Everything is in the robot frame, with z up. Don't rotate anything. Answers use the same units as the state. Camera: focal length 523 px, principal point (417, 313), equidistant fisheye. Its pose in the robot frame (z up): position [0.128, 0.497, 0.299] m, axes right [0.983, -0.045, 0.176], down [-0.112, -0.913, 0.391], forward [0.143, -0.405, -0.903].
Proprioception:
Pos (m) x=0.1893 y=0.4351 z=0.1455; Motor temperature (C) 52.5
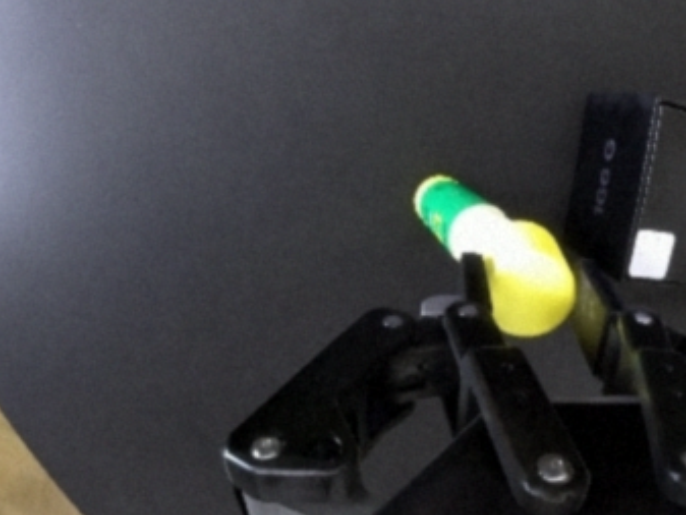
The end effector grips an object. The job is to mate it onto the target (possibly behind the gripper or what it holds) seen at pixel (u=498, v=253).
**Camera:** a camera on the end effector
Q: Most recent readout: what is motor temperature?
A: 52.5 C
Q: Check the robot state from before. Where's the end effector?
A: x=0.1893 y=0.4351 z=0.1455
